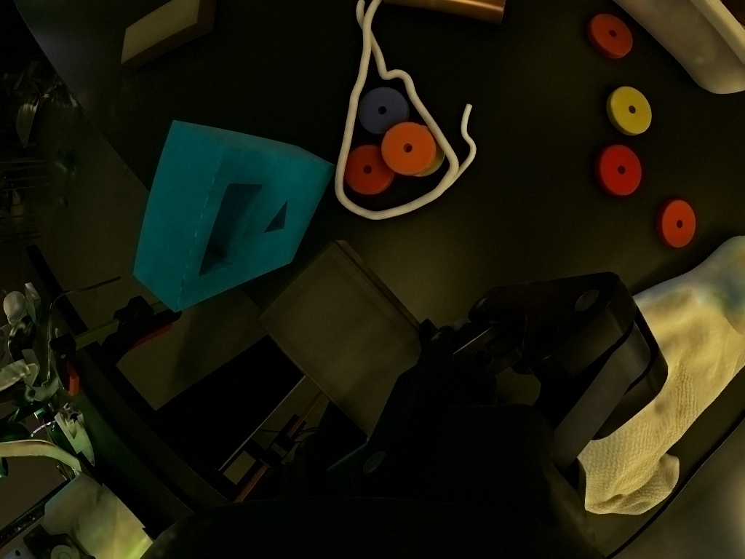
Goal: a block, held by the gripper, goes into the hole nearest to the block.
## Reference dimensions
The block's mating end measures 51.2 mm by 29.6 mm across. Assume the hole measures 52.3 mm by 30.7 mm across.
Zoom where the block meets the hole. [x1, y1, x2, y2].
[140, 80, 490, 430]
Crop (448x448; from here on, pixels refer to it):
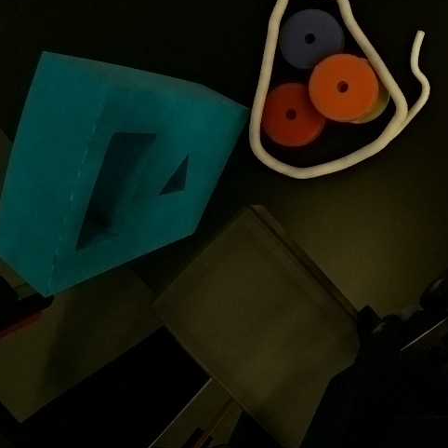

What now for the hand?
Swing the block's rear end 16° toward the top of the picture and 9° to the near side, pivoting on its leading end. Turn it 13° counterclockwise, as seen from its rear end. Shift the block 7.3 mm to the far side. Then push it straight in.

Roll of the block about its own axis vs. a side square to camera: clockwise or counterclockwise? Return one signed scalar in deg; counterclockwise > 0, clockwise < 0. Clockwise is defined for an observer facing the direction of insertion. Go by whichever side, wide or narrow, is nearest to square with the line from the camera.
16
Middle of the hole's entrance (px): (115, 190)
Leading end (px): (204, 249)
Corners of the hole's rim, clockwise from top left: (113, 132), (158, 132), (118, 236), (74, 252)
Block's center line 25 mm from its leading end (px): (250, 301)
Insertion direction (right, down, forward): [-0.85, -0.52, 0.10]
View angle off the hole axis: 59°
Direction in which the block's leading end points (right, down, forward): [-0.67, -0.74, -0.02]
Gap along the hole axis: 48.7 mm
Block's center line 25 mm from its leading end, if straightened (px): (262, 286)
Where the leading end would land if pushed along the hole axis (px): (107, 186)
